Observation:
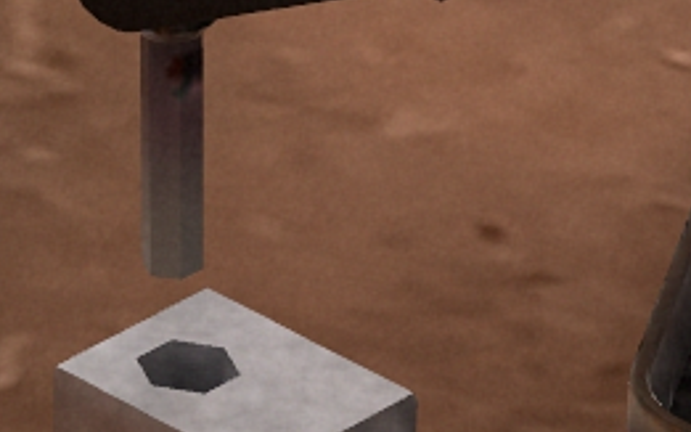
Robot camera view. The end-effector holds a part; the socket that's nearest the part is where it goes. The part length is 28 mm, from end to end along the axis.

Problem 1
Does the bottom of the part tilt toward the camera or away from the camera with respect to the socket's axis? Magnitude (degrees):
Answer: 2.1° toward

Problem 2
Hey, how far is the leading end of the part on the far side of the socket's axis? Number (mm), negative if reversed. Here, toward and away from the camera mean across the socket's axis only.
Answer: 1.6

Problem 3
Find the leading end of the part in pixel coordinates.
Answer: (172, 265)

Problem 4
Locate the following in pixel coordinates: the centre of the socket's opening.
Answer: (188, 366)

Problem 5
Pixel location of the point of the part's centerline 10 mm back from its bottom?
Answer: (171, 142)

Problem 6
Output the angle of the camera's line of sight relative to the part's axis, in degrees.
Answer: 61.6

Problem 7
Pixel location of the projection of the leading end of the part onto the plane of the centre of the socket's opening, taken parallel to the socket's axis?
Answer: (171, 355)
